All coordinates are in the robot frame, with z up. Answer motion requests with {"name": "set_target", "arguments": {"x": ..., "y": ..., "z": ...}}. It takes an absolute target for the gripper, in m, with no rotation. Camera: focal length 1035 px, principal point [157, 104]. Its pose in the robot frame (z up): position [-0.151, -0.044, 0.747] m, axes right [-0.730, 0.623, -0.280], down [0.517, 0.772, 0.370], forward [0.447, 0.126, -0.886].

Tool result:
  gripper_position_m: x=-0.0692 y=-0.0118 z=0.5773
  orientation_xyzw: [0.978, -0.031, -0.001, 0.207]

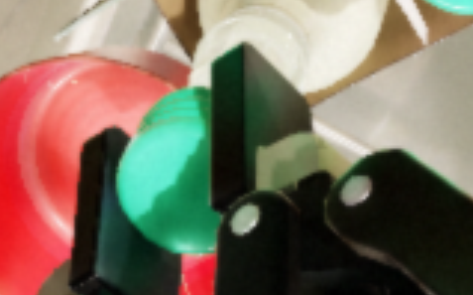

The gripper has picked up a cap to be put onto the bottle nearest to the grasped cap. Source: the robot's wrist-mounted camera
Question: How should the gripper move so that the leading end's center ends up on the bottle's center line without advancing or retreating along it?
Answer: {"name": "set_target", "arguments": {"x": -0.0688, "y": -0.0119, "z": 0.5773}}
